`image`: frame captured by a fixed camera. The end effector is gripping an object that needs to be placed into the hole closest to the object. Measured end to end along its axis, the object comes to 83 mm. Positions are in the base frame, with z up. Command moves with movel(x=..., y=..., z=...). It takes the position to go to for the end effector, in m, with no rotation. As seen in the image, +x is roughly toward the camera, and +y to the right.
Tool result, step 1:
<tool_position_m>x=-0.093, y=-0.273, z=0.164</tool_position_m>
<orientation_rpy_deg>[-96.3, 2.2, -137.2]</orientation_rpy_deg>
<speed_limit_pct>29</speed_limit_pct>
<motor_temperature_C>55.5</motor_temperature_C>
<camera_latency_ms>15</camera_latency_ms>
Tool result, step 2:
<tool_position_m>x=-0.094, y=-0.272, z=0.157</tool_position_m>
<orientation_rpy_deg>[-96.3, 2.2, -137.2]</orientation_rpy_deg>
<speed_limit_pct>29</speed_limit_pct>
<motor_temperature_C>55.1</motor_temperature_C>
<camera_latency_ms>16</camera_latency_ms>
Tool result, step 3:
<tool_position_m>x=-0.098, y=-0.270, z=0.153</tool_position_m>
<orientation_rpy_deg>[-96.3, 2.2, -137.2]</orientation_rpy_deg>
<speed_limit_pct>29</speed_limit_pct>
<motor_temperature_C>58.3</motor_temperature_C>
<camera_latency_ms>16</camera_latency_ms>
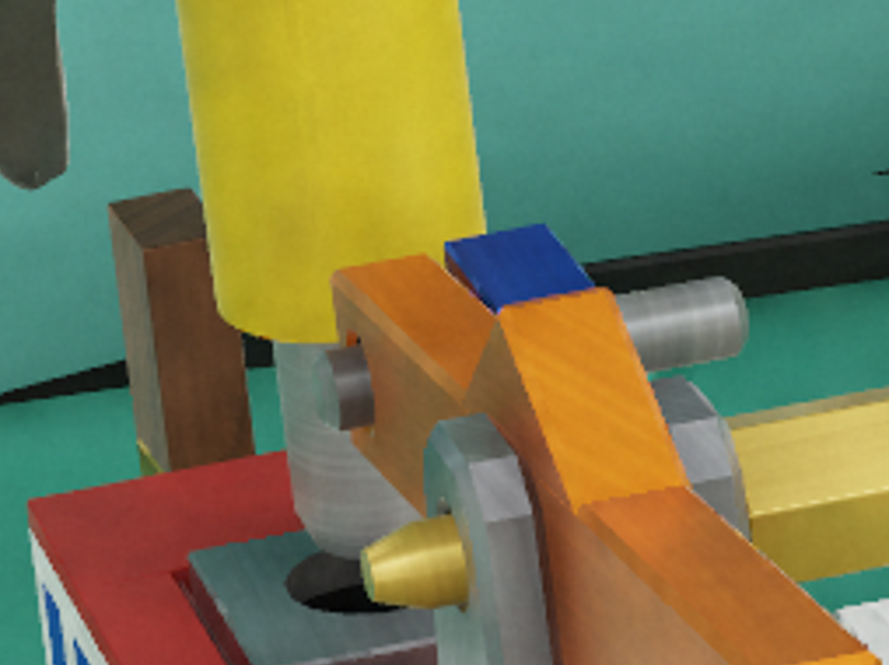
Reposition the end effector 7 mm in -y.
movel(x=-0.098, y=-0.277, z=0.153)
